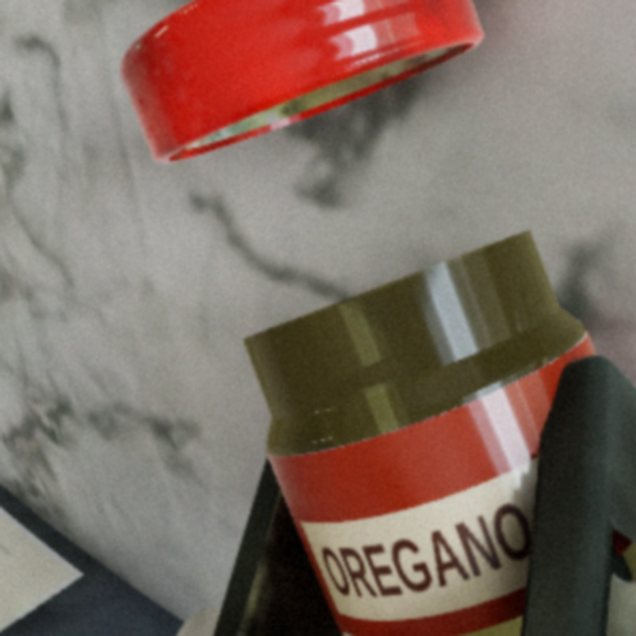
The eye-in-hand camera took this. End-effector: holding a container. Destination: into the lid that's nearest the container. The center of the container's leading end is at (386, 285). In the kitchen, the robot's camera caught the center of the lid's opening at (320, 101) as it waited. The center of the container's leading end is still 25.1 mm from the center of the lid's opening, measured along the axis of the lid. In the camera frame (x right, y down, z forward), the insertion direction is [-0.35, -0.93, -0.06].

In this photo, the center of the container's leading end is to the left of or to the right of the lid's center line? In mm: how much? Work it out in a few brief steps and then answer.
Leading end at (386, 285), lid at (320, 101)
Gap along the axis ≈ 25.1 mm
Pushed straight in, it lands at (318, 105)
Its miss has a component of 3.6 px to the left
Scale that way ≈ 7.87 px/mm
Offset = 3.6 / 7.87 = 0.5 mm
So: 0.5 mm left

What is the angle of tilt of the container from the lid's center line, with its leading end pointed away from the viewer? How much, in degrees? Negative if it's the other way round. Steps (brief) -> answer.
If it were straight, the container would be seen about 100° from end-on
It's seen about 89° from end-on
Its back end leans 100 - 89 = 11° toward the viewer, so its leading end points away from the viewer
So: 11

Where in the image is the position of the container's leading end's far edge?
(387, 287)

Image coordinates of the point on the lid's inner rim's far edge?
(324, 111)

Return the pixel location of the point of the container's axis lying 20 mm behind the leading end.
(439, 425)

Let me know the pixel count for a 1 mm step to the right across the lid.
8.0

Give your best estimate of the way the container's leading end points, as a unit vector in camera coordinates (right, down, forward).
[-0.35, -0.93, 0.13]

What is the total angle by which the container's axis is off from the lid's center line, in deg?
11
